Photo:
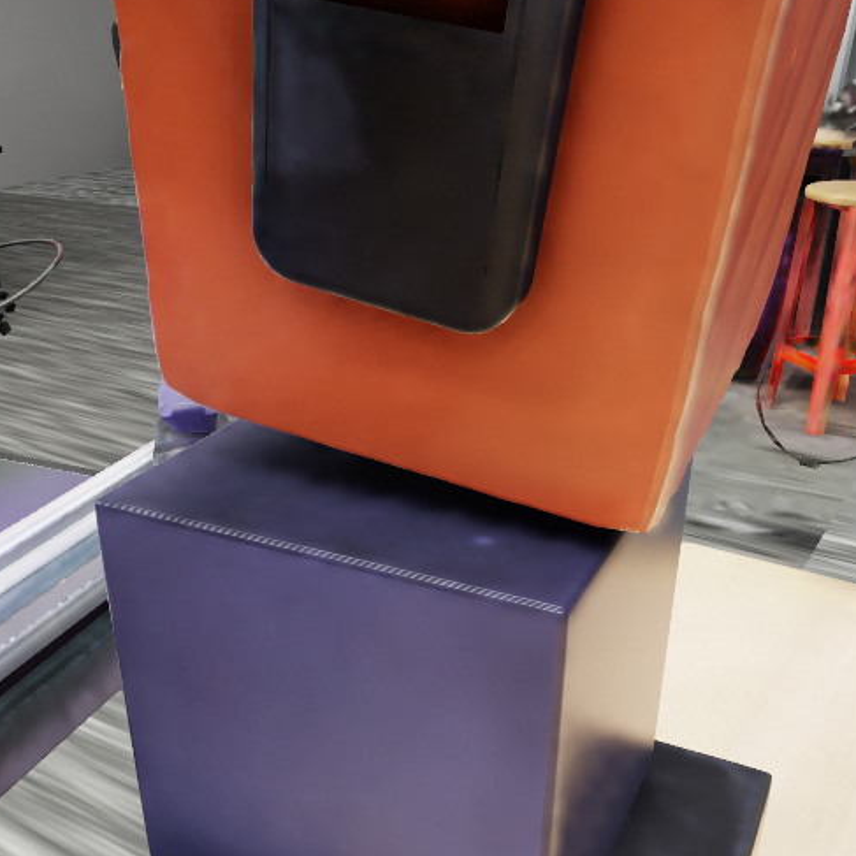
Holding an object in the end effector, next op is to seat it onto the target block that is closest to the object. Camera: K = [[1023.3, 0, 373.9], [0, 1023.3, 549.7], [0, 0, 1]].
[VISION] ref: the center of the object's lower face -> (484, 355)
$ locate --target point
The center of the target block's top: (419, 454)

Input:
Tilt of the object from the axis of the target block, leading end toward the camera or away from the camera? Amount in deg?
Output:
away, 11 deg
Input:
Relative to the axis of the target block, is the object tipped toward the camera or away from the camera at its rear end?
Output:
toward
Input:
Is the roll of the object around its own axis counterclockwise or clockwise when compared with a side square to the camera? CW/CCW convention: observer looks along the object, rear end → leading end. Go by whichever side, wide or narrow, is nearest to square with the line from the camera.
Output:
clockwise
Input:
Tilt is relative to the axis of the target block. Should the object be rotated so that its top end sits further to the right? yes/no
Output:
no
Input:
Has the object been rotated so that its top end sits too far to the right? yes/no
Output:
yes
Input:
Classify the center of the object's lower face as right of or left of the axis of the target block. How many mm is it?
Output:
right, 6.8 mm
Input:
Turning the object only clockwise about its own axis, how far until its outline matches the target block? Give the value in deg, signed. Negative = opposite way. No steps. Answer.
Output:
+1
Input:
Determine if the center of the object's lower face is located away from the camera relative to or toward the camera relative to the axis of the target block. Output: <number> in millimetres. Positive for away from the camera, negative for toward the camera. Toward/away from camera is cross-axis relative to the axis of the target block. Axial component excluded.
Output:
+6.4
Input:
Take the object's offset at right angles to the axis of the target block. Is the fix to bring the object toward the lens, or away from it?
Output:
Toward the lens, 6.4 mm.
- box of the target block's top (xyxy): [90, 363, 700, 611]
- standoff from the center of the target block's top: 9.1 mm
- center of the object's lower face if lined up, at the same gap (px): (419, 373)
